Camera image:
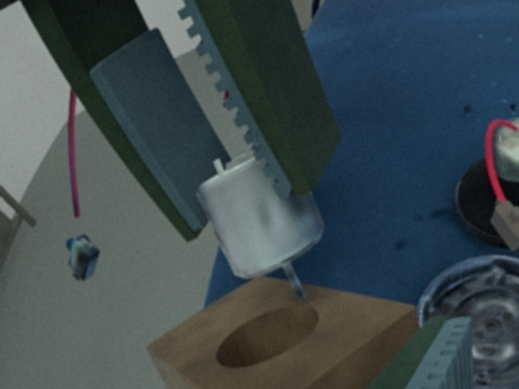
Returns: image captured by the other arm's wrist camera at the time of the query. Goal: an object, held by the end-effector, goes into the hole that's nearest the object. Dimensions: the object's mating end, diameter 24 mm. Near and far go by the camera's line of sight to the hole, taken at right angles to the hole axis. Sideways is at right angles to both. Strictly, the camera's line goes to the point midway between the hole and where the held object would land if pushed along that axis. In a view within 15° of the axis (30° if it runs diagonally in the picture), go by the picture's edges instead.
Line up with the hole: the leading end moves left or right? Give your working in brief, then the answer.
Leading end at [302, 297], hole at [266, 334]
Gap along the axis ≈ 2.1 mm
Pushed straight in, it lands at [305, 305]
Its miss has a component of 46.0 px right
Scale that way ≈ 4.09 px/mm
Offset = 46.0 / 4.09 = 11.2 mm
Answer: left
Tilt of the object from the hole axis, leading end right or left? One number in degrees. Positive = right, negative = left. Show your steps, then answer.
Leading end at [302, 297]
50 mm back along its center line: [221, 106]
If it were straight, that would be at [252, 94]
The difference has a component of 32.9 px left
At about 4.58 px/mm, that's 32.9 / 4.58 = 7.2 mm
Its tail end leans asin(7.2 / 50) = 8° that way, so its leading end points right
Answer: +8
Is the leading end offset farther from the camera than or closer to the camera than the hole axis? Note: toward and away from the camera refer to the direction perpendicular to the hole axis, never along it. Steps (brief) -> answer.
Leading end at [302, 297], hole at [266, 334]
Gap along the axis ≈ 2.1 mm
Pushed straight in, it lands at [305, 305]
Its miss has a component of 11.5 px farther from the camera
Scale that way ≈ 1.56 px/mm
Offset = 11.5 / 1.56 = 7.4 mm
Answer: farther
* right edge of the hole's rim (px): [318, 312]
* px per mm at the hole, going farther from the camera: 1.7
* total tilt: 8°
